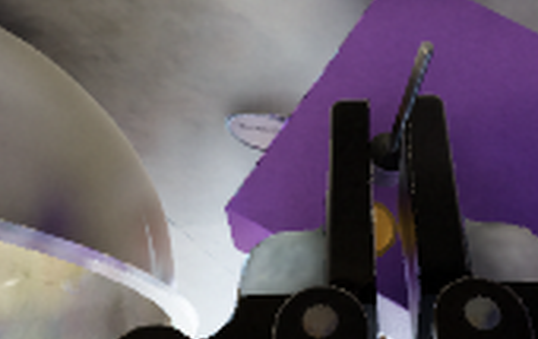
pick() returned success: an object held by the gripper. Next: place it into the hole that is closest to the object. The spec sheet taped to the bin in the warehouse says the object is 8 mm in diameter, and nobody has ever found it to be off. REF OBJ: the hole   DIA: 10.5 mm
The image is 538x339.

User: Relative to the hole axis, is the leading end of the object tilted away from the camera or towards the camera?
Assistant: Towards
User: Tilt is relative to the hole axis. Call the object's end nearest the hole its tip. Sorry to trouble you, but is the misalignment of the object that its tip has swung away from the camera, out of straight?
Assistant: No
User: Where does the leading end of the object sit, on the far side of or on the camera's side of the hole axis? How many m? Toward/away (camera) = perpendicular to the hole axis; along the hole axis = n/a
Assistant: Far side, 0.0051 m
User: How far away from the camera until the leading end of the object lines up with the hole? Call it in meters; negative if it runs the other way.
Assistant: -0.0051
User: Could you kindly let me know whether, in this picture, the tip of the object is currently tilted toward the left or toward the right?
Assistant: The tip is tilted toward the left.
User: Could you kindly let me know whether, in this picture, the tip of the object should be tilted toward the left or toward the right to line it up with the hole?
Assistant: The tip should be tilted toward the right.
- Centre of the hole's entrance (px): (367, 228)
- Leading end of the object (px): (383, 171)
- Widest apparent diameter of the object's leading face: 38 px
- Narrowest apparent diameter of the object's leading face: 33 px
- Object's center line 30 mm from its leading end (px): (415, 79)
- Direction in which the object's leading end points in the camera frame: [-0.13, 0.48, 0.87]
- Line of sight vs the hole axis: 21 degrees
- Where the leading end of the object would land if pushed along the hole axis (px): (373, 206)
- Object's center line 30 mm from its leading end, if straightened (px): (408, 85)
